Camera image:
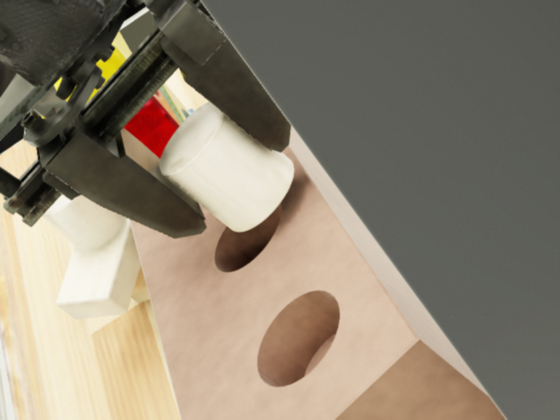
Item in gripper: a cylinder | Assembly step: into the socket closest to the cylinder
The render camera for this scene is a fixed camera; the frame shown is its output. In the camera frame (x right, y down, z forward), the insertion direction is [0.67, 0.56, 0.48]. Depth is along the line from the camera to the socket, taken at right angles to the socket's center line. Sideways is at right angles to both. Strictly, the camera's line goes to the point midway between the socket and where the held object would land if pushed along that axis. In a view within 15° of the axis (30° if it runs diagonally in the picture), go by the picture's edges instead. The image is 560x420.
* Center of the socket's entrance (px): [247, 233]
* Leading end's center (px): [261, 195]
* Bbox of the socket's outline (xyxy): [214, 195, 281, 272]
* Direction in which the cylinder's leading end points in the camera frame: [0.69, 0.57, 0.45]
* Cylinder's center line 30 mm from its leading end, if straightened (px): [192, 137]
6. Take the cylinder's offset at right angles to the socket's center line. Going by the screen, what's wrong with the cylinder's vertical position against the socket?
It's high
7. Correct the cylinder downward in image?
Yes
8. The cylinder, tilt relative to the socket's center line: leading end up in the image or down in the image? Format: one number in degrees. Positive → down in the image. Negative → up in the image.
0
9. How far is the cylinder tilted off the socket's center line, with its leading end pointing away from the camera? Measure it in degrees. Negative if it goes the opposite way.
-2
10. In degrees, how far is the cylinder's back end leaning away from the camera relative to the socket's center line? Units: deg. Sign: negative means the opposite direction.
+2
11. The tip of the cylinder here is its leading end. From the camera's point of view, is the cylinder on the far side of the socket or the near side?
The near side
